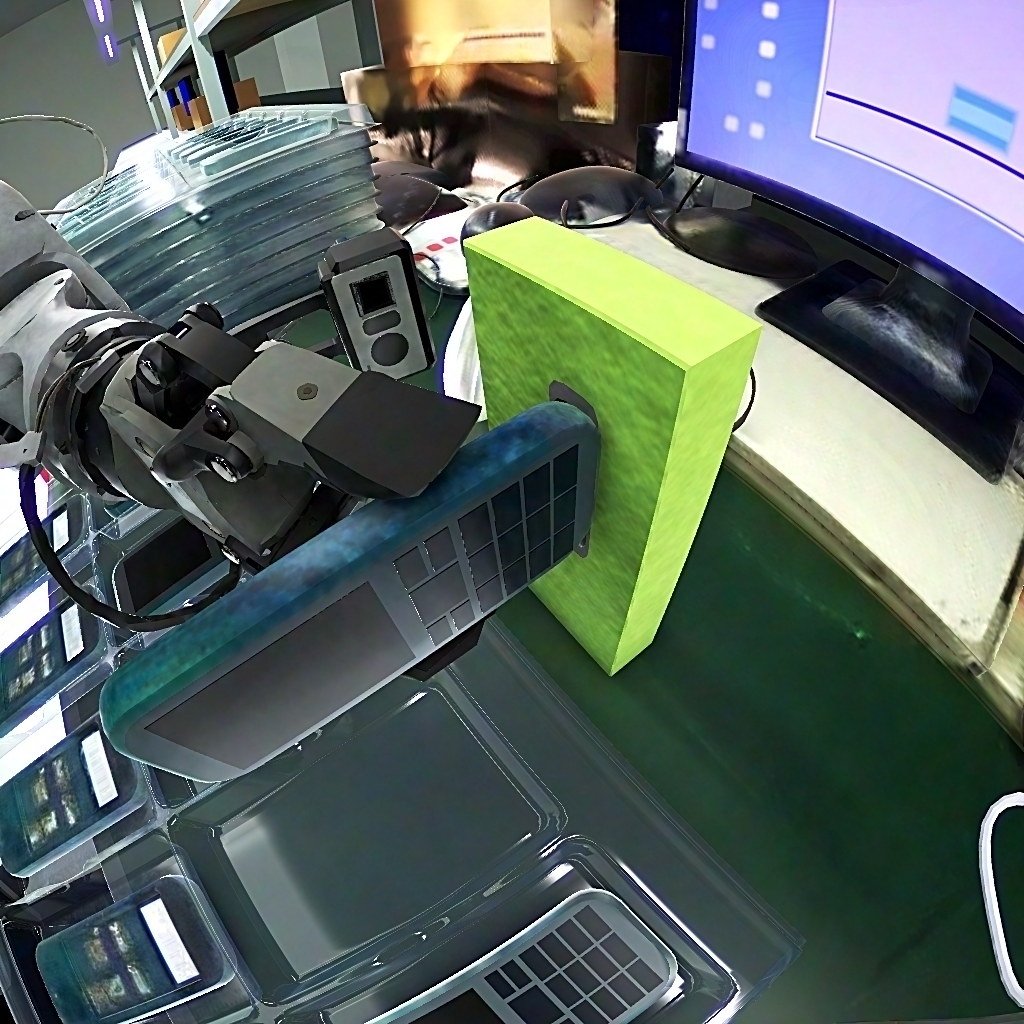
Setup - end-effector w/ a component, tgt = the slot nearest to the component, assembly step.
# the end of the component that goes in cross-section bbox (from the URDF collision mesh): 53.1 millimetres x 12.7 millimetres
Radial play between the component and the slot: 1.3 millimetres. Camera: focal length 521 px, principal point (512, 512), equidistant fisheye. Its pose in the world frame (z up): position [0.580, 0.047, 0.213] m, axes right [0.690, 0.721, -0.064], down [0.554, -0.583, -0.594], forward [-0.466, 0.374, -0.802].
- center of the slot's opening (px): (571, 481)
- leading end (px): (586, 469)
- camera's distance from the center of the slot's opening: 14.6 cm
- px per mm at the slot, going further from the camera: 1.5
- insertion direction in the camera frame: [0.80, -0.51, 0.32]
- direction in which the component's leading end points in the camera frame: [0.79, -0.52, 0.32]
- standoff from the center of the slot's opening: 1 mm
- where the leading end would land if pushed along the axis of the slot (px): (588, 468)
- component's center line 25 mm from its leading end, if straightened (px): (508, 519)

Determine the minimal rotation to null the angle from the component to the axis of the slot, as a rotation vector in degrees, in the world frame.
[0, 0, 0]

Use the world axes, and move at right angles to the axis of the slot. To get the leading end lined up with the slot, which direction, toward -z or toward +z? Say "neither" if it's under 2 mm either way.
-z

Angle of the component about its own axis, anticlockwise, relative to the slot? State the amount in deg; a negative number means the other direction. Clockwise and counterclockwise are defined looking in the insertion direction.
-1

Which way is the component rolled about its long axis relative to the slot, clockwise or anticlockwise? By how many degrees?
1 deg clockwise

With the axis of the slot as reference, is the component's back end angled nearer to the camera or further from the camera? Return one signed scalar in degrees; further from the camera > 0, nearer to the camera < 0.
0

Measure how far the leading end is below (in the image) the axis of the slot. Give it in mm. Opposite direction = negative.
0

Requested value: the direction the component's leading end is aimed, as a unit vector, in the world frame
[0.11, 0.99, 0.00]

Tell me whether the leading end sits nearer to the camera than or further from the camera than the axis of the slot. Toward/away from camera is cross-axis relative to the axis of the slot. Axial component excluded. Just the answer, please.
nearer

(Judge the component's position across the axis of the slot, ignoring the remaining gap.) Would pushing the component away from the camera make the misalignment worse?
No

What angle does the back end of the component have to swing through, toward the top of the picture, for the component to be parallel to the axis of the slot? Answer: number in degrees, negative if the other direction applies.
0
